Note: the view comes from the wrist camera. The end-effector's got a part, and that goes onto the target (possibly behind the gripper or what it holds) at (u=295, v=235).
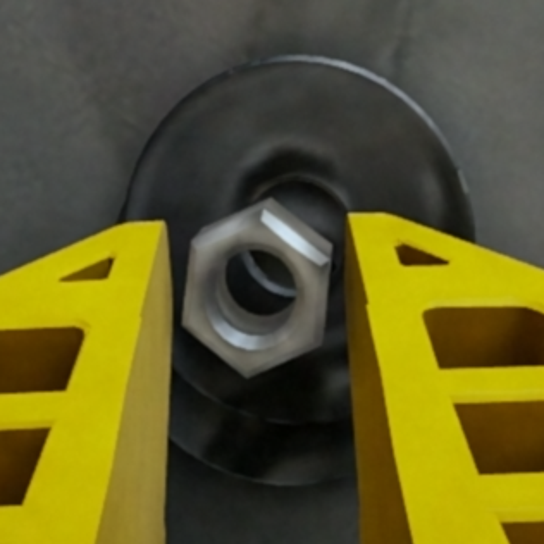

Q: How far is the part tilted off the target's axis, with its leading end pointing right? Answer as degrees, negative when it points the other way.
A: 2
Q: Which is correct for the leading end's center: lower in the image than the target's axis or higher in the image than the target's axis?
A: lower
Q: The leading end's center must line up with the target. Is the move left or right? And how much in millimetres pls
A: 3.5 mm right
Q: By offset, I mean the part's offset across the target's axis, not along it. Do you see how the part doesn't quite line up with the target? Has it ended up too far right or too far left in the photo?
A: It's ended up too far left.
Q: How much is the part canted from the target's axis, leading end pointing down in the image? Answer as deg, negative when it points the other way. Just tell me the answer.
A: 0
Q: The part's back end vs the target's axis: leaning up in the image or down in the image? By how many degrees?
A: 0°
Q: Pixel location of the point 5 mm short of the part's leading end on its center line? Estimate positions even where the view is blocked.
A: x=257, y=288
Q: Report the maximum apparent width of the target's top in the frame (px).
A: 372
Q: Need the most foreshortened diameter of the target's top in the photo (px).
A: 354
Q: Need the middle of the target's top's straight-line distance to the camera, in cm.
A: 11.0 cm
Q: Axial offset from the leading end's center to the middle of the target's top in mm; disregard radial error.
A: Can't tell exactly when looking along the axis: roughly 0 to 10 mm. A look from the side would settle it.
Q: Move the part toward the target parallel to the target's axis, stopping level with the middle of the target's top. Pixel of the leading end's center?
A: x=267, y=263
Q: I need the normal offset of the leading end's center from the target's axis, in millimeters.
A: 4.8
